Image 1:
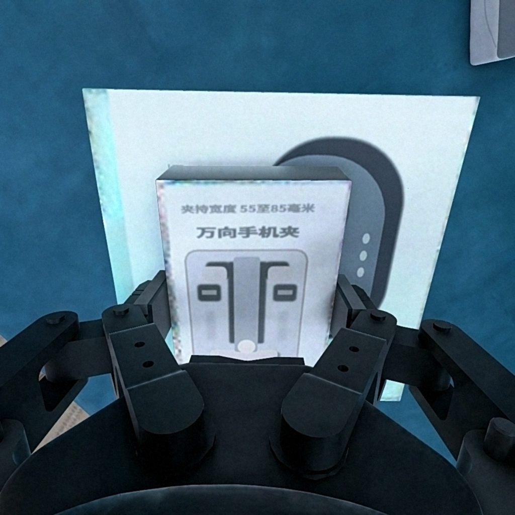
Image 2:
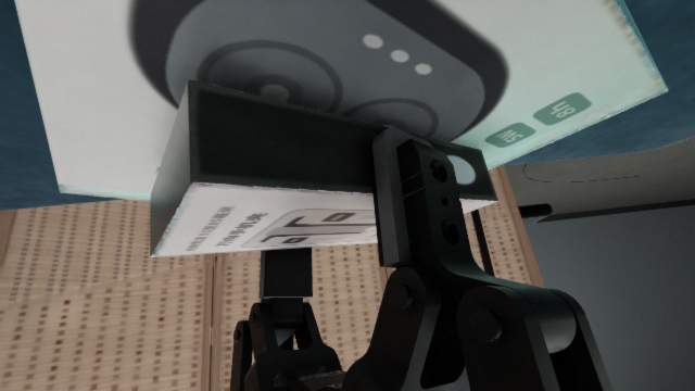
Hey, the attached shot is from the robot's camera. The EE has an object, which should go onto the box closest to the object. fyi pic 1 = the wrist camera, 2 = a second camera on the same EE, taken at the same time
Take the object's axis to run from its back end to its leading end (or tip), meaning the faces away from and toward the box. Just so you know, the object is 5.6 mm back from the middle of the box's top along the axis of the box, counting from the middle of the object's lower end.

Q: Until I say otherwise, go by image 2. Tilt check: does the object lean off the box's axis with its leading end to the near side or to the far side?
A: near side
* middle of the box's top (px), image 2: (336, 146)
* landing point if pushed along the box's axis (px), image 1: (251, 276)
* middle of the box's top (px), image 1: (272, 274)
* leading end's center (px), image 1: (251, 281)
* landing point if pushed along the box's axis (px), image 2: (324, 158)
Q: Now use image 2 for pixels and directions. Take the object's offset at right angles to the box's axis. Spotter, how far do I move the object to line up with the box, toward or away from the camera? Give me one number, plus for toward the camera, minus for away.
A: +9 mm
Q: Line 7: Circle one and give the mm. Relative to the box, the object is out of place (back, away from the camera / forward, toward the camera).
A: Back, away from the camera, 9 mm
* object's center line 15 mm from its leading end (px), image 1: (250, 298)
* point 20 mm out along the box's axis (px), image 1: (273, 294)
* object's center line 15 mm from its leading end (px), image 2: (332, 208)
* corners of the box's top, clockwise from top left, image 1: (79, 85), (481, 95), (403, 402), (130, 395)
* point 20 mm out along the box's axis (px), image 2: (342, 196)
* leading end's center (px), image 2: (325, 171)
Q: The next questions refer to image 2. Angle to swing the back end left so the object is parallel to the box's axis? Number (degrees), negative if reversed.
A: 4
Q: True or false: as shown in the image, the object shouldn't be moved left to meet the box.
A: True
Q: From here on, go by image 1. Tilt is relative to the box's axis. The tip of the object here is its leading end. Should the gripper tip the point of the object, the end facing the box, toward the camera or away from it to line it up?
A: Away from it
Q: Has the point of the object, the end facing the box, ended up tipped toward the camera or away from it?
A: Toward the camera
